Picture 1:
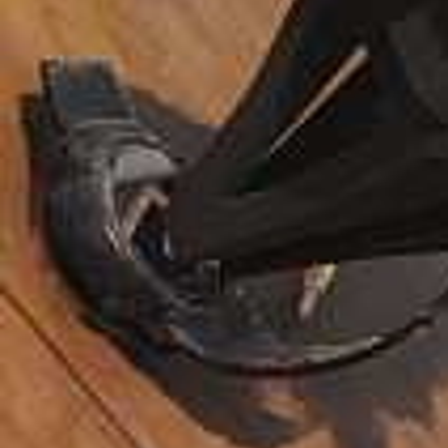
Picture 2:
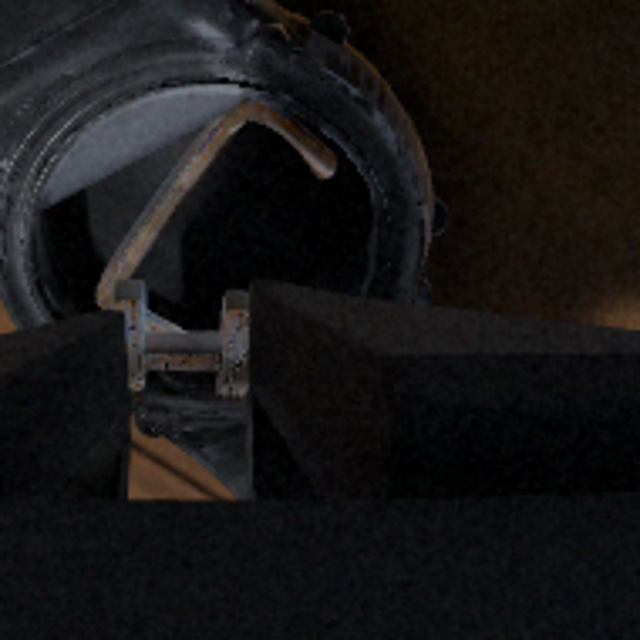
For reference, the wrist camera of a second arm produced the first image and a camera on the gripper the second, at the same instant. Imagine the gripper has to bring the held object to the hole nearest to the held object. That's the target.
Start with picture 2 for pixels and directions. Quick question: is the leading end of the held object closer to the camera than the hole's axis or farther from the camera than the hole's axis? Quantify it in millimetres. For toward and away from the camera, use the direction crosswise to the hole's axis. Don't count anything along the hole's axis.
farther, 6.8 mm
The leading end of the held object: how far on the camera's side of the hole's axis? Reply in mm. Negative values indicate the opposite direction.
-6.8
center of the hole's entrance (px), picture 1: x=172, y=224
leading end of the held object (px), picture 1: x=184, y=239
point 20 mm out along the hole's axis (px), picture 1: x=252, y=187
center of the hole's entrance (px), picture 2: x=206, y=255
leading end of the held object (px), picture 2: x=183, y=330
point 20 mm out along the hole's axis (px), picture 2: x=205, y=369
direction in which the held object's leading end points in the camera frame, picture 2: [-0.03, -0.60, 0.80]
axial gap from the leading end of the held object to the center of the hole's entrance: 3.7 mm
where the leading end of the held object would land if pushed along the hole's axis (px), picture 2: x=183, y=310
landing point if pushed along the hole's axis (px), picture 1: x=169, y=246
